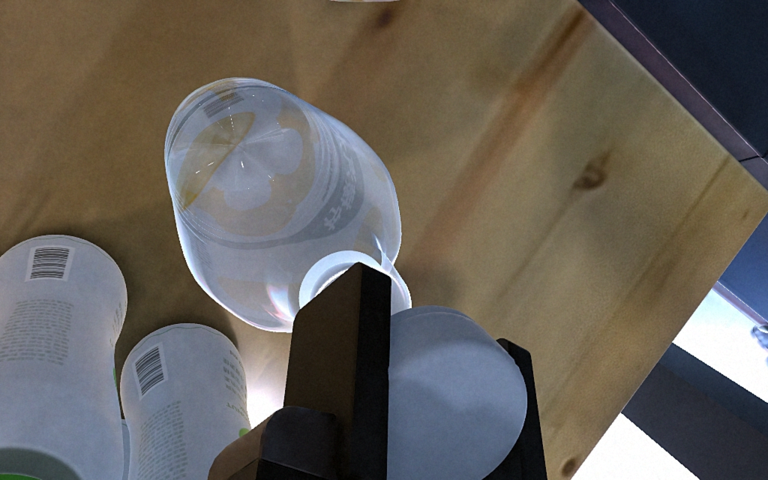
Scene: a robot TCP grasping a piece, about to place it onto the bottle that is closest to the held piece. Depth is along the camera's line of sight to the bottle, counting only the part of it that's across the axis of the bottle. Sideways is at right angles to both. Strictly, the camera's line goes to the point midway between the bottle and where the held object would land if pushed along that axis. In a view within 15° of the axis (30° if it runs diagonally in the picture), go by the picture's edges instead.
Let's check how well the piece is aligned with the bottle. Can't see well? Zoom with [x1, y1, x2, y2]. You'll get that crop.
[230, 180, 520, 470]
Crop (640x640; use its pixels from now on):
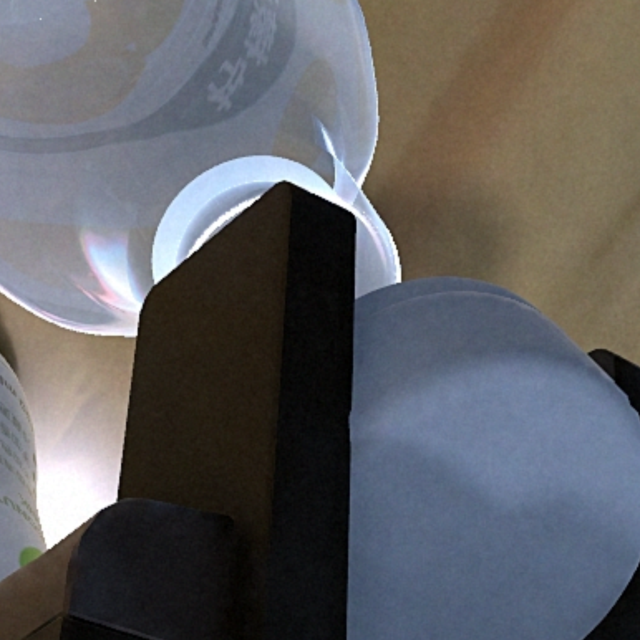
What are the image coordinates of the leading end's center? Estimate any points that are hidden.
(415, 442)
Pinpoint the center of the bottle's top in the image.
(285, 297)
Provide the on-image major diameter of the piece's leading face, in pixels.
364
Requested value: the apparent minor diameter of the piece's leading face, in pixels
297
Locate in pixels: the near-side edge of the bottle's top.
(217, 206)
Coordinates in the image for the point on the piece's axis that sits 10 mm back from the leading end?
(463, 504)
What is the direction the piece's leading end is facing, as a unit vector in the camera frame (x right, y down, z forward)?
[-0.33, -0.29, 0.90]
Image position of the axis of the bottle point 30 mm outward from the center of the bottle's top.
(393, 446)
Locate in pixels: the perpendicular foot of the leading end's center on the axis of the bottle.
(389, 440)
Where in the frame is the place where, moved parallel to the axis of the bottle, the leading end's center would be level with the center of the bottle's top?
(307, 299)
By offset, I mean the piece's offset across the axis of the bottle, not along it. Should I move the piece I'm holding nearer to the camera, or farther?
I should move it nearer.
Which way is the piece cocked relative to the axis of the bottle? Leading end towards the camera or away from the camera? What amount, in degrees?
1 degree away
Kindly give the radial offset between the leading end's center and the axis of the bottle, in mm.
2.4
